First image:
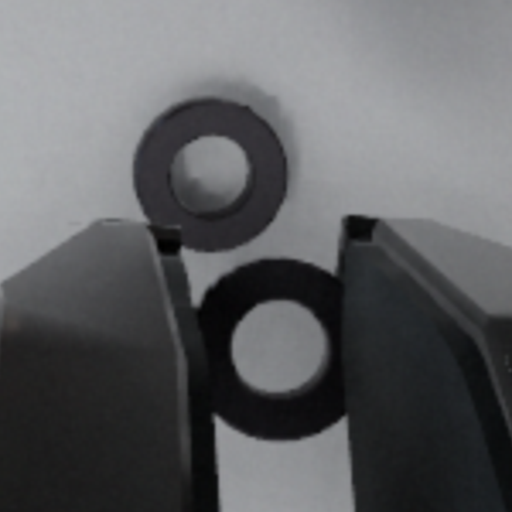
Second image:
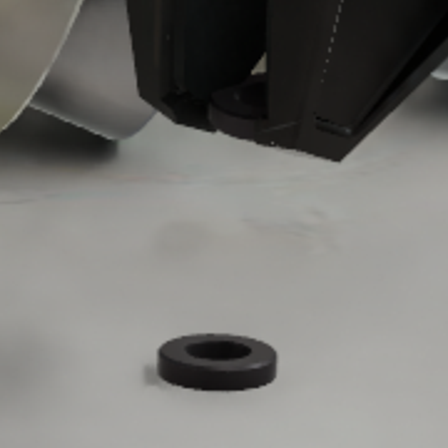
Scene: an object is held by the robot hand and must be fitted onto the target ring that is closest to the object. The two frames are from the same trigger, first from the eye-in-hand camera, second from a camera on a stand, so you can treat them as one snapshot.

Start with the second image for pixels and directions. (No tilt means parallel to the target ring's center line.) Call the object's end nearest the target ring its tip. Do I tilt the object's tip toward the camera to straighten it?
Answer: Yes.
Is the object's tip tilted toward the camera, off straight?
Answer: No.
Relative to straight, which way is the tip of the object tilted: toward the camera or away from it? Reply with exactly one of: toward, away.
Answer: away
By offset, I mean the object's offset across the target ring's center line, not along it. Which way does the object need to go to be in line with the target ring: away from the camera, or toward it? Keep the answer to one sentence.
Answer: It needs to go toward the camera.
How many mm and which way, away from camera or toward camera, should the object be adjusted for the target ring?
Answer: 5 mm toward the camera.
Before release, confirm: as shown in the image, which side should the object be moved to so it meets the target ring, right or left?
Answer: Left
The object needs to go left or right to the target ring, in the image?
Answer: Left
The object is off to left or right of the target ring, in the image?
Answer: Right
